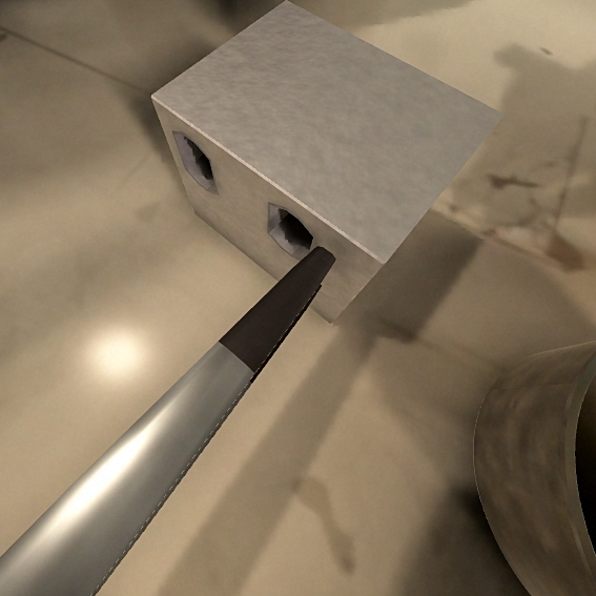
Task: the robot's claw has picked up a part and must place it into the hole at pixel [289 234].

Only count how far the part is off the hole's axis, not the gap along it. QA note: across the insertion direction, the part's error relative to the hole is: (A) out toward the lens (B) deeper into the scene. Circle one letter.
A
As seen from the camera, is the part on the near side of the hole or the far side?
near
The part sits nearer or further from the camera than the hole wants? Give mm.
Nearer, 6 mm.
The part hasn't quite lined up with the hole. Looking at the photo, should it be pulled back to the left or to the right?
It should be pulled back to the left.
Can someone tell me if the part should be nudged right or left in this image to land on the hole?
It should be nudged left.
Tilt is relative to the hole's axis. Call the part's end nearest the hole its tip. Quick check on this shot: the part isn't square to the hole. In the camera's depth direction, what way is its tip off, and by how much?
Away from the camera, 8°
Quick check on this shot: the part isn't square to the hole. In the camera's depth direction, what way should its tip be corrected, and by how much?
Toward the camera, 8°
